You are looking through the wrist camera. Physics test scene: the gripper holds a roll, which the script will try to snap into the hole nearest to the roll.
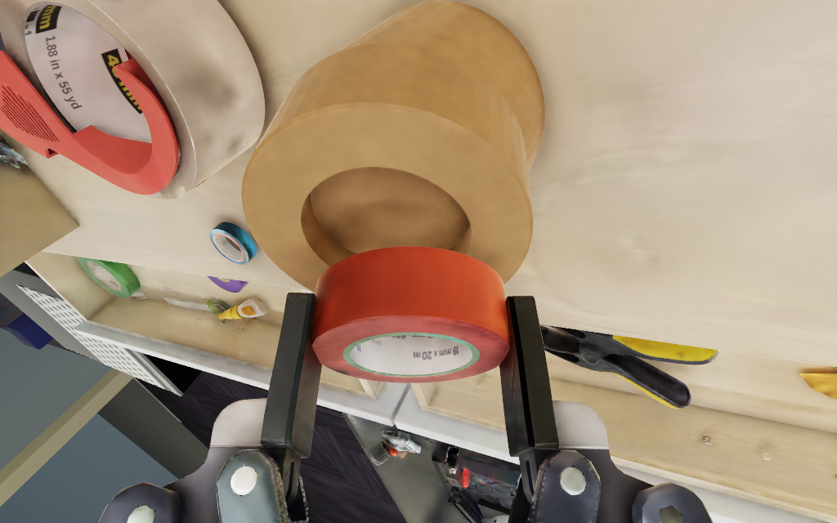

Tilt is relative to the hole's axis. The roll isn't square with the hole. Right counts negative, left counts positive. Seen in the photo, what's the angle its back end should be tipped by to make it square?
7°
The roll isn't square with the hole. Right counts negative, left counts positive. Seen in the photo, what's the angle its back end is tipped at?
-7°
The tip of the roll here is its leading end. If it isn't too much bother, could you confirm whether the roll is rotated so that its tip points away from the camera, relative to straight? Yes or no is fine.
No
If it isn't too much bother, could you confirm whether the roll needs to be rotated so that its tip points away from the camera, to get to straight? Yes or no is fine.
Yes
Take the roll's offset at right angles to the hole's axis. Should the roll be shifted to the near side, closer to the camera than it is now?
Yes
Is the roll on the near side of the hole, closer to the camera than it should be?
No
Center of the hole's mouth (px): x=386, y=236
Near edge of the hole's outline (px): x=394, y=167
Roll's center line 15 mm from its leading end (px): x=410, y=343
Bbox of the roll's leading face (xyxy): [317, 244, 503, 328]
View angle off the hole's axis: 47 degrees
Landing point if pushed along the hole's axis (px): x=417, y=242
